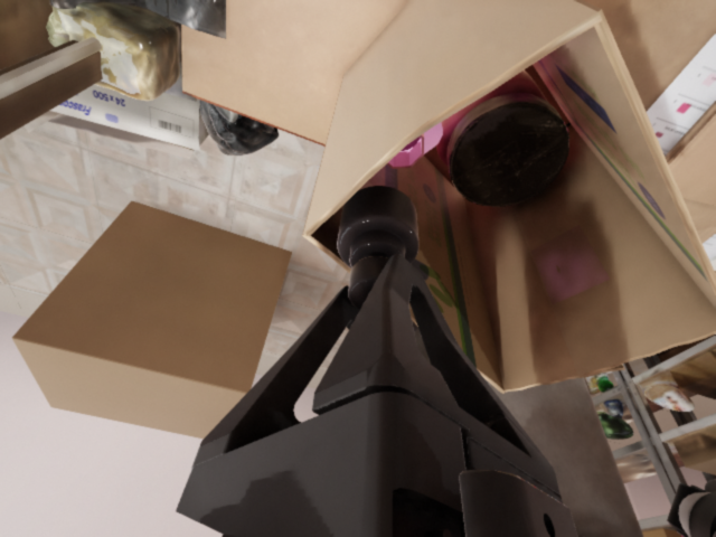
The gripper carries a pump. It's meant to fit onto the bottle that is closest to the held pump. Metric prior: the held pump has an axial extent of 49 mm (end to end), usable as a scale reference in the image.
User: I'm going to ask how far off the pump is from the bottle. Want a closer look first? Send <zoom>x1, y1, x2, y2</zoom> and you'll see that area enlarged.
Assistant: <zoom>310, 60, 570, 320</zoom>
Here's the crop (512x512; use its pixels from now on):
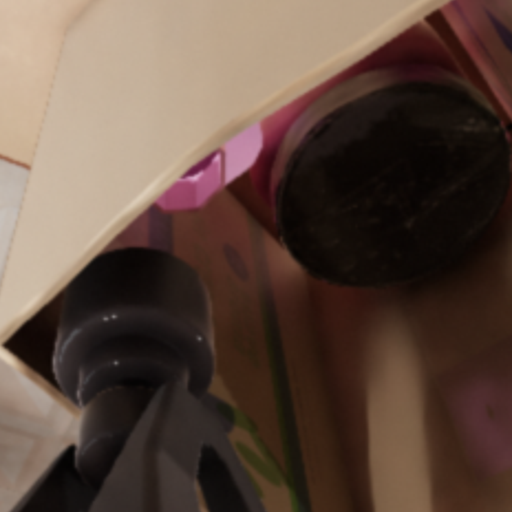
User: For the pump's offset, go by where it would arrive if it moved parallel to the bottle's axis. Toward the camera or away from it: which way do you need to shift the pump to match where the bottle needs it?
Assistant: Away
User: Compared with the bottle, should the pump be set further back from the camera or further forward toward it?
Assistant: Further back
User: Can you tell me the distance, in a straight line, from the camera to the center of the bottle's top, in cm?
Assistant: 23.9 cm
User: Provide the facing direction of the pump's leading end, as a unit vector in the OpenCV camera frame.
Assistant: [0.06, -0.71, 0.70]
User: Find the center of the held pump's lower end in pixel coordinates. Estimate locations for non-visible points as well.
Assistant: x=136, y=311
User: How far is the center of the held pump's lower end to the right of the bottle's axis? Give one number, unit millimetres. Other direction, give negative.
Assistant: -10.4
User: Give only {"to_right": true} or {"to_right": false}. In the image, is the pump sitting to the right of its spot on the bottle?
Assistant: {"to_right": false}
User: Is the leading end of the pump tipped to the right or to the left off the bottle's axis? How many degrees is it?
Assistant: 1 degree left
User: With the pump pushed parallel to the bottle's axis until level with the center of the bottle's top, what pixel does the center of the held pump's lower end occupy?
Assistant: x=146, y=165
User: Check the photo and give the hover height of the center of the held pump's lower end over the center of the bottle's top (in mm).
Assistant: 72.6
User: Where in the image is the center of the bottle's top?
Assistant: x=179, y=172
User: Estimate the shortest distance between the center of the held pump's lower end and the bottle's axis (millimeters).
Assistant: 10.6
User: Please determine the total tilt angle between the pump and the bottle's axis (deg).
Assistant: 1
